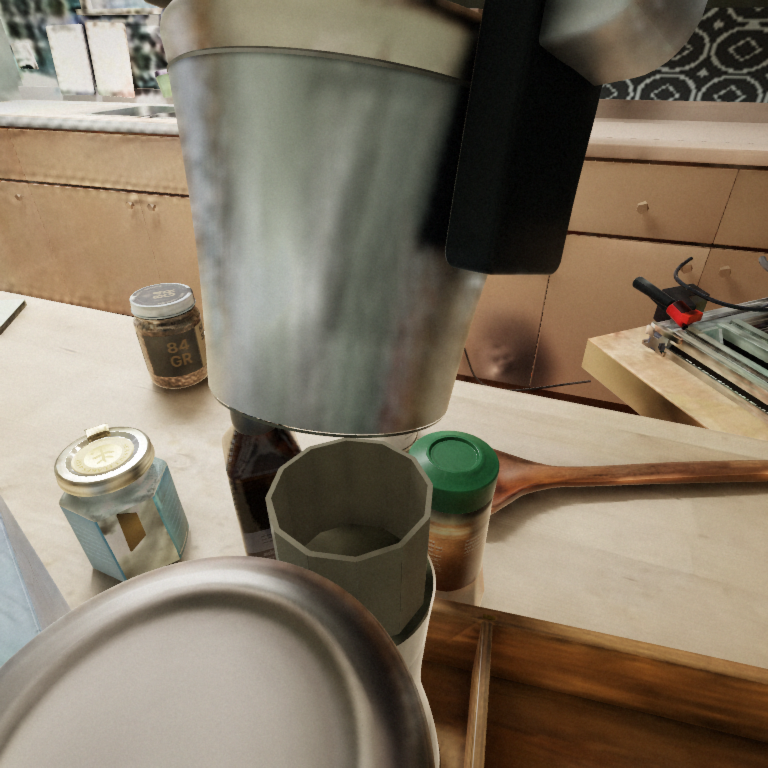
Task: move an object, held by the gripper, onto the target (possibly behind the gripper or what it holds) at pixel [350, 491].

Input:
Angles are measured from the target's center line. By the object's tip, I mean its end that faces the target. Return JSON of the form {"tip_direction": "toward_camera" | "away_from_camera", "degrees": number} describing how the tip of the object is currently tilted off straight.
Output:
{"tip_direction": "toward_camera", "degrees": 16}
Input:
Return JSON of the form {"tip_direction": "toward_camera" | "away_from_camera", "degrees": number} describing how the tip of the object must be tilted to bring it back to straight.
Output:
{"tip_direction": "away_from_camera", "degrees": 16}
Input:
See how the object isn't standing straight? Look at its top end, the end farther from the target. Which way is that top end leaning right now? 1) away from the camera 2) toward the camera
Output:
1
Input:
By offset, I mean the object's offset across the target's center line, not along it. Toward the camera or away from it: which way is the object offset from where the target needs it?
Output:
Toward
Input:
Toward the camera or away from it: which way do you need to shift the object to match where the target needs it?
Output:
Away
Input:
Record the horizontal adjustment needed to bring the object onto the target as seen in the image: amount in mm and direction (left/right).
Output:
3.1 mm right
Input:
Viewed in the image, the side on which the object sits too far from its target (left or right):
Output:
Left
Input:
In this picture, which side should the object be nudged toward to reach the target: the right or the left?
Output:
It should be nudged toward the right.
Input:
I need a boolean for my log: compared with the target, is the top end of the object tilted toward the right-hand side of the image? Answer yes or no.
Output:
yes
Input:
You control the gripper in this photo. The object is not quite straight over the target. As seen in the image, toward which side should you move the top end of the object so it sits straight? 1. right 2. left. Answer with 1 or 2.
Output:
2
